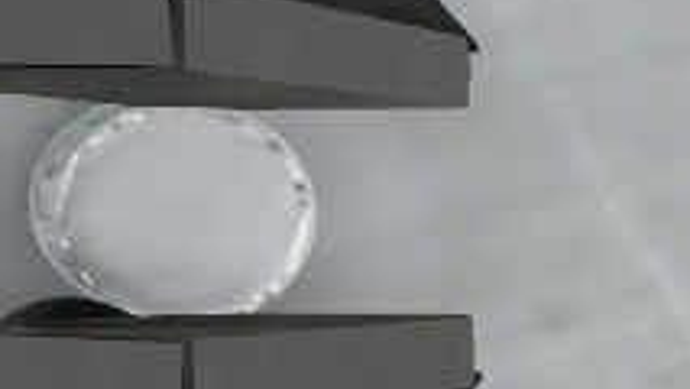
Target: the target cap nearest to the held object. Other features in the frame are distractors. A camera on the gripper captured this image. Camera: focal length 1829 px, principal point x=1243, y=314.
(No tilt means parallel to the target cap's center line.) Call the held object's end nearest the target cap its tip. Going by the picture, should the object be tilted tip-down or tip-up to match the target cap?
tip-up
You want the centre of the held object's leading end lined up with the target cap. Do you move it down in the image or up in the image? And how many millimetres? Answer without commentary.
0.0 mm
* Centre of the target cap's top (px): x=163, y=207
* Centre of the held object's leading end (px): x=191, y=212
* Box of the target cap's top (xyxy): [35, 98, 281, 315]
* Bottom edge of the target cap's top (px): x=175, y=314
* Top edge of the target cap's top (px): x=150, y=96
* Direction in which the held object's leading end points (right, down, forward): [-0.43, -0.08, 0.90]
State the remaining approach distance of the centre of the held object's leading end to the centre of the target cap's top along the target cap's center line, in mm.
Unclear when looking along the axis: roughly 0 to 16 mm. A side view would help.
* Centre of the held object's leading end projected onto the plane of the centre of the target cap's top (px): x=174, y=205
